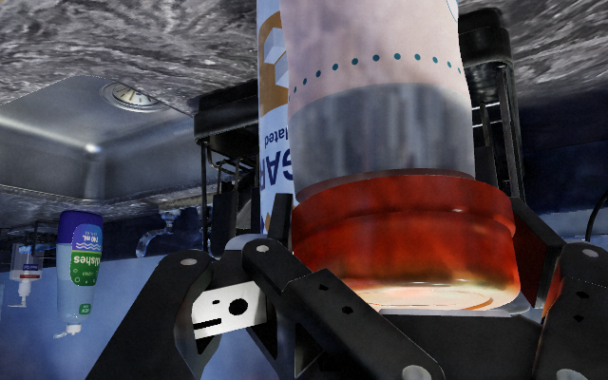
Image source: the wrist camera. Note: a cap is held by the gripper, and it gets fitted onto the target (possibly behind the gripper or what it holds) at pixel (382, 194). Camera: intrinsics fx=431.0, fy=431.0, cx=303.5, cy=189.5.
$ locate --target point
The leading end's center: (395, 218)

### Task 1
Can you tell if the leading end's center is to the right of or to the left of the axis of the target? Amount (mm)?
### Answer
3.7 mm right
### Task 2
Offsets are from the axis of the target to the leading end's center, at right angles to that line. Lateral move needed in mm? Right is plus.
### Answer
-3.7 mm
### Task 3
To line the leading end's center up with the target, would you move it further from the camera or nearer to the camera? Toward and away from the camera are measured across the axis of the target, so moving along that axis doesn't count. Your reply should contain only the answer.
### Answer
Nearer
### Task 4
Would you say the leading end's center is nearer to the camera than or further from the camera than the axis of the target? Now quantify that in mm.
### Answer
4.4 mm further
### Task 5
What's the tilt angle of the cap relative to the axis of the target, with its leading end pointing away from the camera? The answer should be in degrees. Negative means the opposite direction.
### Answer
10.9
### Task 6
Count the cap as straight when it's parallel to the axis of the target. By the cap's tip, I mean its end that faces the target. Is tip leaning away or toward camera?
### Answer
away
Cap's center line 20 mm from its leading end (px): (400, 273)
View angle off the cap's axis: 70.2°
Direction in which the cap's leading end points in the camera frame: [0.00, -0.91, 0.41]
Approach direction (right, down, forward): [-0.04, -0.97, 0.23]
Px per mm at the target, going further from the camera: 0.6
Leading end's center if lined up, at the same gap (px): (384, 217)
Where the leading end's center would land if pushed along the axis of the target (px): (393, 195)
